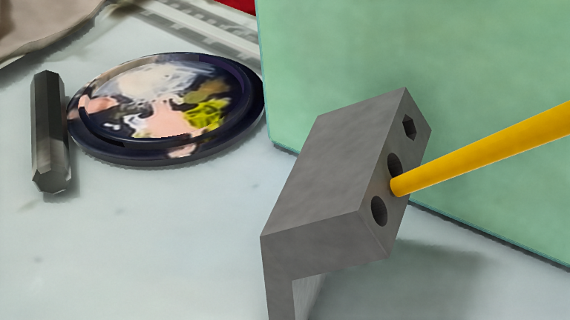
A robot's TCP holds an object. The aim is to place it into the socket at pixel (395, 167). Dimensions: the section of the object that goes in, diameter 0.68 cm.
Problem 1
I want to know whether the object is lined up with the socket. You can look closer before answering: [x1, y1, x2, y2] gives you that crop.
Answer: [330, 120, 470, 260]
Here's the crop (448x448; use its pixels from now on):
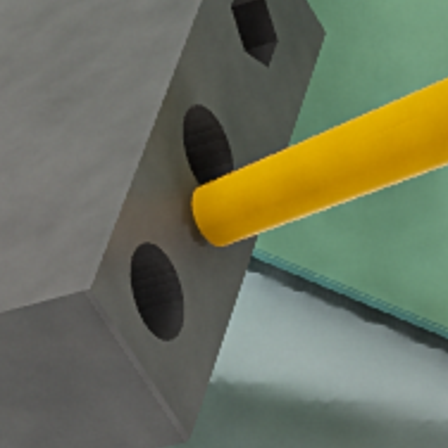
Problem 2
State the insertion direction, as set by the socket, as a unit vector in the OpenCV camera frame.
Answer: [-0.80, 0.25, 0.54]
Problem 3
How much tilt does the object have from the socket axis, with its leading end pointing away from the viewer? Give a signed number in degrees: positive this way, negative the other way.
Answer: 3
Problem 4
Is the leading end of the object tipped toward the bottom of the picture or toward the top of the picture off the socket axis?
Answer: Down
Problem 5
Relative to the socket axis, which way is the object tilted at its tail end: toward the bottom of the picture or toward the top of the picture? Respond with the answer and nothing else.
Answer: Up
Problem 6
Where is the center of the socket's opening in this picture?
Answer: [208, 151]
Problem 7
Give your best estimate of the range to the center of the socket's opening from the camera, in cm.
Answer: 32.6 cm
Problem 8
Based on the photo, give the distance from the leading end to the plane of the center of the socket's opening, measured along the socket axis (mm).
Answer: 1.4
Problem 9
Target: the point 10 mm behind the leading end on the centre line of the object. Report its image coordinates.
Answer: [296, 182]
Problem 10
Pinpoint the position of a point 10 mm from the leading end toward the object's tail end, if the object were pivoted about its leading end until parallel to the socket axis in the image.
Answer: [301, 191]
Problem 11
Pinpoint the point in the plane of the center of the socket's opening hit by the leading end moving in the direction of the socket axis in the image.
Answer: [199, 219]
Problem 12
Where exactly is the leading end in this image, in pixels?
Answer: [211, 216]
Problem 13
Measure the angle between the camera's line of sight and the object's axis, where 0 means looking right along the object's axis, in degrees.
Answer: 60
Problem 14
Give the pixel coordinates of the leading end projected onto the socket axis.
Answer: [220, 147]
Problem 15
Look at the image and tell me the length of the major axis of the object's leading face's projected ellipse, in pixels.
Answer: 65
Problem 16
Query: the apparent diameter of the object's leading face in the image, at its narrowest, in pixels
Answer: 33
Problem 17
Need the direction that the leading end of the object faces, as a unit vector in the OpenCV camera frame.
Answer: [-0.74, 0.34, 0.58]
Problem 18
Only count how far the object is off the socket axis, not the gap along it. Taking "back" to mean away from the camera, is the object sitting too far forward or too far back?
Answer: too far forward
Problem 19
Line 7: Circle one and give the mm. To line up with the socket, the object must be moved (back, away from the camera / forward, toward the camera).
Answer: Back, away from the camera, 5.9 mm
